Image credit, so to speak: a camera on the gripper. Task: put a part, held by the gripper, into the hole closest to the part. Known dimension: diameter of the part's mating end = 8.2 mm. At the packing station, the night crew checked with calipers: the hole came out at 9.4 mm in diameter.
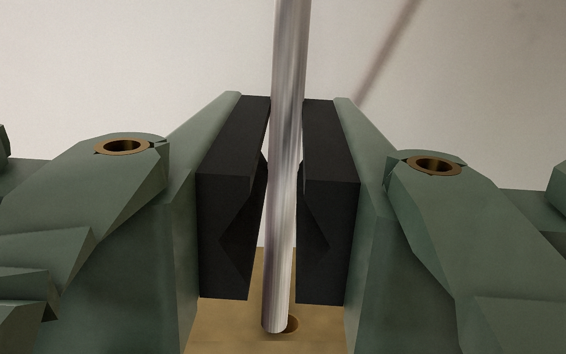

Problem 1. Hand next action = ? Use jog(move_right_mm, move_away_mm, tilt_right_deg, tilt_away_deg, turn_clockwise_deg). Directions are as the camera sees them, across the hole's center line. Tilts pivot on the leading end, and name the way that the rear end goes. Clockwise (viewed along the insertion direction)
jog(3.1, 1.8, 0, 5, 0)
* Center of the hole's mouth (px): [283, 323]
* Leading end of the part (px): [273, 324]
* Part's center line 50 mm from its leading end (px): [282, 177]
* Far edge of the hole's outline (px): [284, 313]
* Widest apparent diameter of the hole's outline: 30 px
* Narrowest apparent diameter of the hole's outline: 20 px
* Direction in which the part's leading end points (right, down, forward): [-0.05, 0.91, 0.40]

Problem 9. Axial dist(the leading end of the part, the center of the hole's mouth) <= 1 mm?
Yes
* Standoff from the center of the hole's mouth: 1 mm
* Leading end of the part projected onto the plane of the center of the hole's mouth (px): [273, 326]
